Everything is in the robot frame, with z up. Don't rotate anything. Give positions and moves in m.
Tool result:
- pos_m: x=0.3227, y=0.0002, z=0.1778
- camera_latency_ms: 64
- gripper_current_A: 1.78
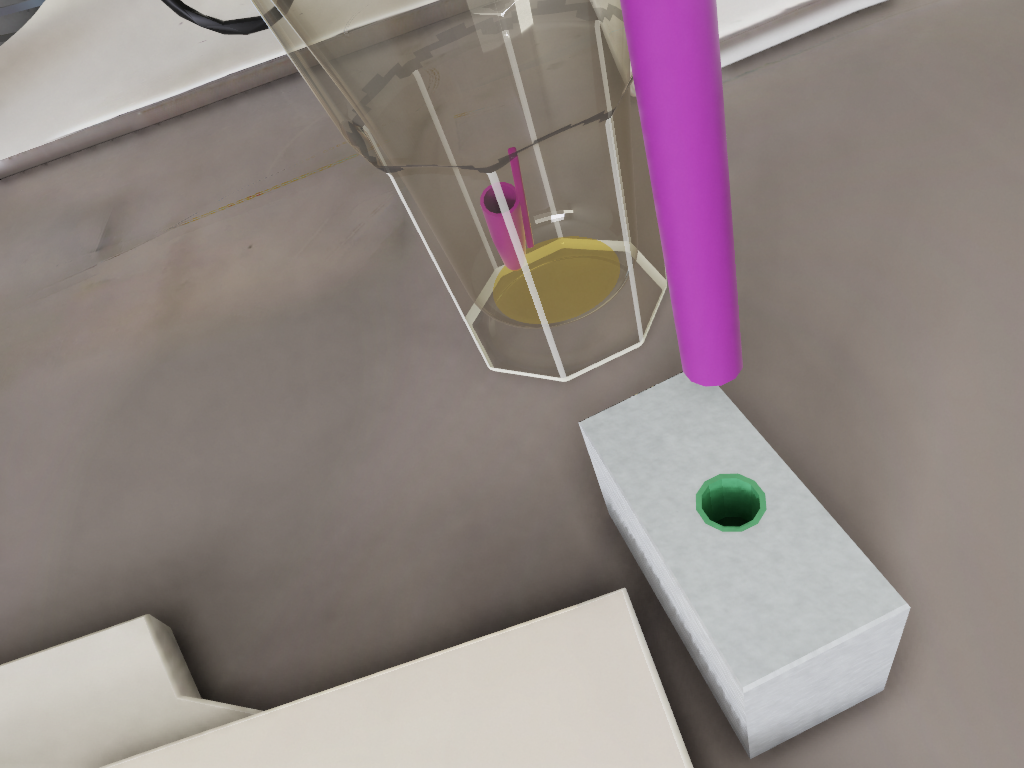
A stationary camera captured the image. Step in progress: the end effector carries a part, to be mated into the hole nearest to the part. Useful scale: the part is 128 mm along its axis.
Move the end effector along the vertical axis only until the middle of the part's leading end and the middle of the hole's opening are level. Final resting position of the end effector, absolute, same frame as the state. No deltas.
x=0.3227, y=0.0002, z=0.1474
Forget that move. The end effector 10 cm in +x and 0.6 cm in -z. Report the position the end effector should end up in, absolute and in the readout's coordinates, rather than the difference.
x=0.4227, y=0.0002, z=0.1718
